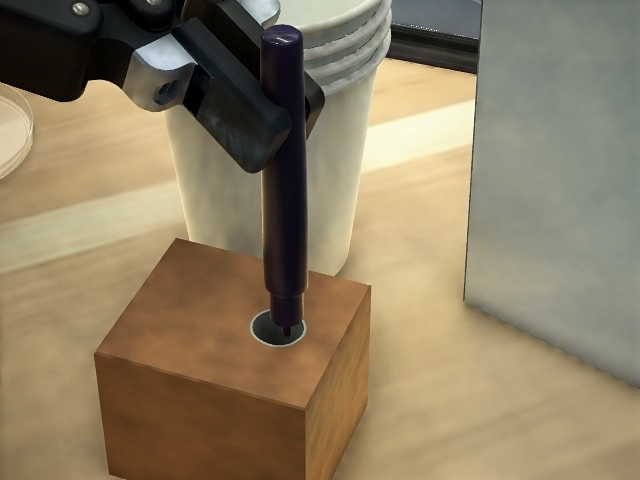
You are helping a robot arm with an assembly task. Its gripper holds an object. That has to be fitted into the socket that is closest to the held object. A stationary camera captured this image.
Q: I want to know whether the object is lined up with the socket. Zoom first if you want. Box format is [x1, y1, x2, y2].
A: [150, 210, 350, 410]
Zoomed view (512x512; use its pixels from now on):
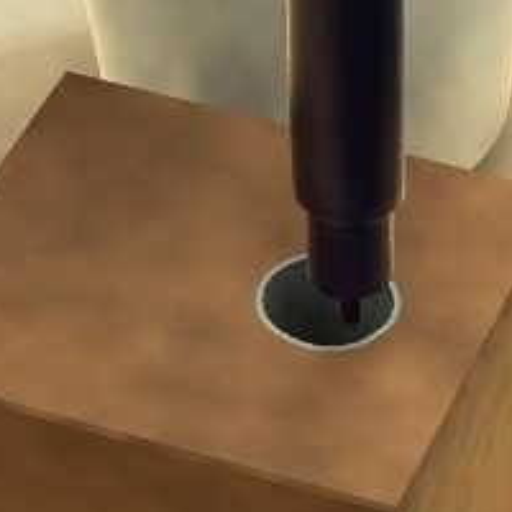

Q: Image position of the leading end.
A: (351, 322)

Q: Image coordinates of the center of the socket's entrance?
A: (328, 300)

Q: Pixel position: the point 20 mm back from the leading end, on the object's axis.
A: (347, 182)

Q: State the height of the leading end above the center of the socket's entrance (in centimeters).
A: 0.13

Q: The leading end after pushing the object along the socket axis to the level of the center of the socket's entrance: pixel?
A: (351, 331)

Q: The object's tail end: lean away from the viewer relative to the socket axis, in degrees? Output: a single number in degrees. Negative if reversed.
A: 1

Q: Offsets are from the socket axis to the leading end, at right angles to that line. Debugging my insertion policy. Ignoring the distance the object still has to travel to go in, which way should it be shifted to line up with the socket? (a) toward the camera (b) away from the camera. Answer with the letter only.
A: b

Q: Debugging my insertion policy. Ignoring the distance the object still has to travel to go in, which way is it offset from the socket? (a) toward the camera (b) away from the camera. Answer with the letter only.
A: a
